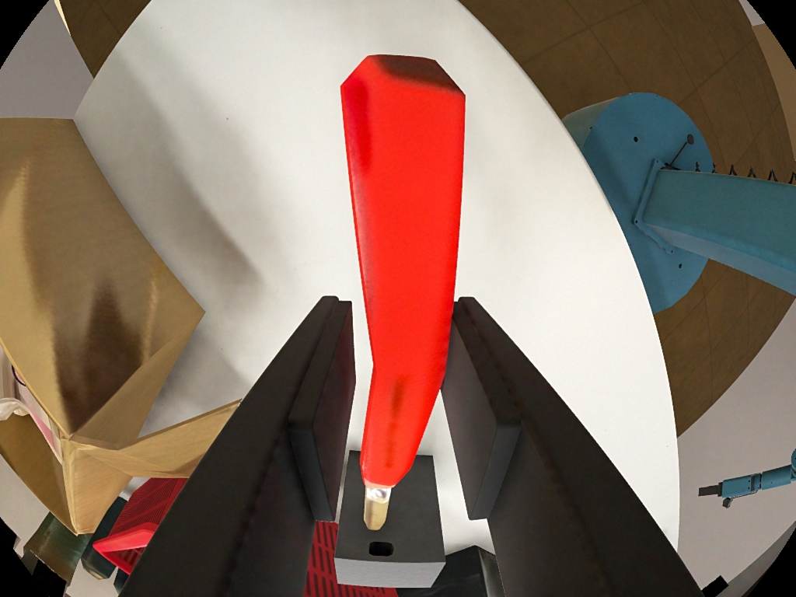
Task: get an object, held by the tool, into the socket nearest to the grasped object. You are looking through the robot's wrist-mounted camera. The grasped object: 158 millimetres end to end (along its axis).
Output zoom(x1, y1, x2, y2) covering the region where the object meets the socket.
zoom(320, 470, 430, 580)
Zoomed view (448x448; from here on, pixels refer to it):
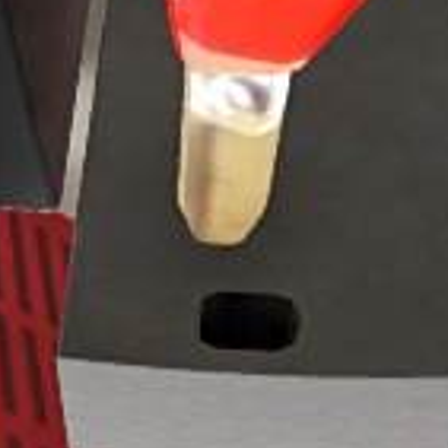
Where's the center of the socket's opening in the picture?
x=247, y=321
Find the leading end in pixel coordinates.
x=218, y=228
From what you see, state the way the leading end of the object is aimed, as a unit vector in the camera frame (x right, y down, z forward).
[-0.08, 0.90, 0.42]
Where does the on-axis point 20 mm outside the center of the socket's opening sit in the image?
x=259, y=248
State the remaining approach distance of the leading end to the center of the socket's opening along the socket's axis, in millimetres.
17 mm
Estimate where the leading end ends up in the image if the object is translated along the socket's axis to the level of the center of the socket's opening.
x=212, y=290
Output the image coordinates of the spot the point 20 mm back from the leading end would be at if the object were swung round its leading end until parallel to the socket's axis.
x=228, y=137
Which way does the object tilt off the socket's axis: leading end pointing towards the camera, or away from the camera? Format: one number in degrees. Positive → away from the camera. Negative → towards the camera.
+4.7
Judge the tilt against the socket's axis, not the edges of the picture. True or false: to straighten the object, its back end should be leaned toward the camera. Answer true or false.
false
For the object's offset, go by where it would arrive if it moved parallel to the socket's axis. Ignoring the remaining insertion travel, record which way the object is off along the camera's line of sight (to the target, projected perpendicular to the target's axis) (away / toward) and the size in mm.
Away, 4 mm
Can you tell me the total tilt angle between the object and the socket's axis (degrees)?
4.8
